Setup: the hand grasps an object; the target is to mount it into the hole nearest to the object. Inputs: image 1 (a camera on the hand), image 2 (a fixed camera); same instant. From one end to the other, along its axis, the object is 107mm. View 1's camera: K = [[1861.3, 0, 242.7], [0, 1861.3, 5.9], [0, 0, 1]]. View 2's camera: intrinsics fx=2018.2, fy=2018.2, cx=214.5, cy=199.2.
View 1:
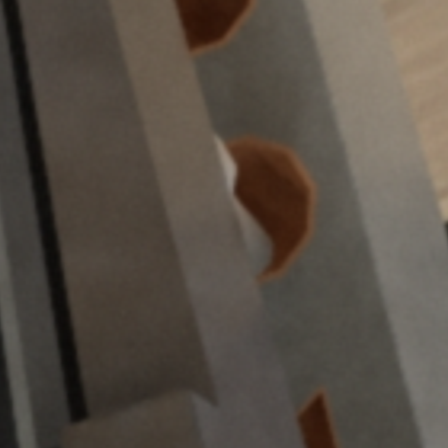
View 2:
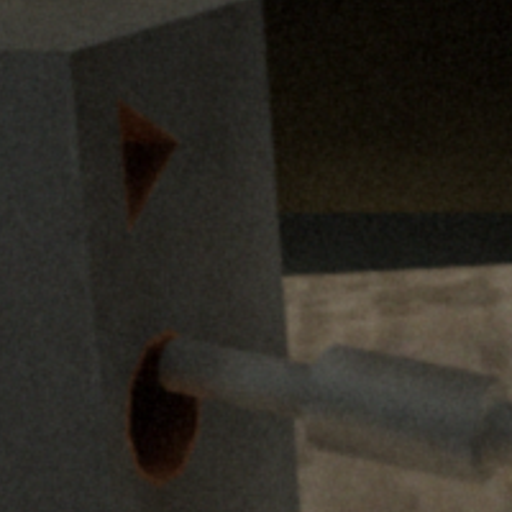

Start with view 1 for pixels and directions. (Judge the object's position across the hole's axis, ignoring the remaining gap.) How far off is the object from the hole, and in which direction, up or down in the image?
4.1 mm down
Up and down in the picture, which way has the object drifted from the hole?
Down
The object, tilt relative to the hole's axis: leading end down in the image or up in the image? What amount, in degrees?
down, 7°
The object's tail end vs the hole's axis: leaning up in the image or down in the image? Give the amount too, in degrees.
up, 7°
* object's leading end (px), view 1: (247, 253)
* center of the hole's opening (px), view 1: (242, 211)
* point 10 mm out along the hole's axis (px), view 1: (202, 179)
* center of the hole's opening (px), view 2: (165, 408)
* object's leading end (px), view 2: (171, 363)
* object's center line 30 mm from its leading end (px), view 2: (488, 431)
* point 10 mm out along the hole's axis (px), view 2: (264, 416)
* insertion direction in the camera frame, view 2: [-0.88, -0.03, 0.47]
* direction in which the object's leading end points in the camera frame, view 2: [-0.88, -0.15, 0.46]
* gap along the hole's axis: 1.1 mm
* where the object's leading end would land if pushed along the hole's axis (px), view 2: (161, 362)
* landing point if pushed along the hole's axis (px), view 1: (252, 256)
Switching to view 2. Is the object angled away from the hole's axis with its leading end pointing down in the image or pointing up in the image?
up
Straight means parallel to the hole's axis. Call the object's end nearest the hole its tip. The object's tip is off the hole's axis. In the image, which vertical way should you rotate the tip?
Down
